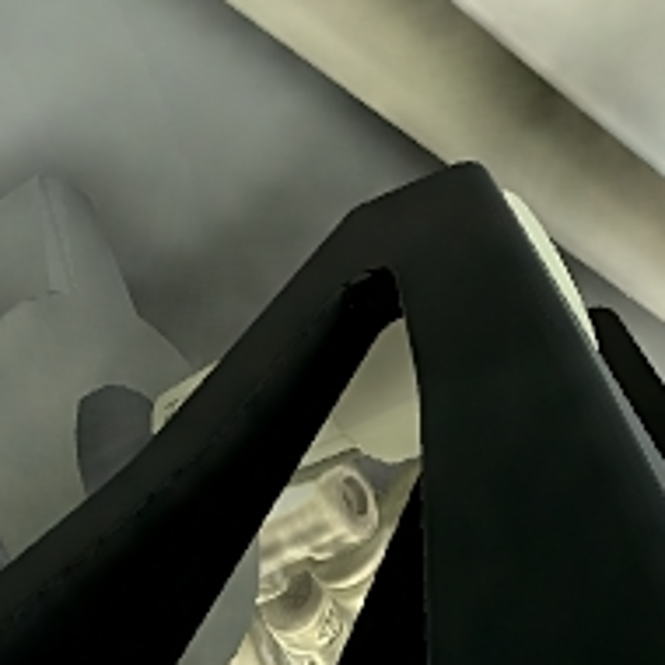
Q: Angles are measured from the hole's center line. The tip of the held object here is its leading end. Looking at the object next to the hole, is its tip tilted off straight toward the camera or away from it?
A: Its tip is tilted off away from the camera.
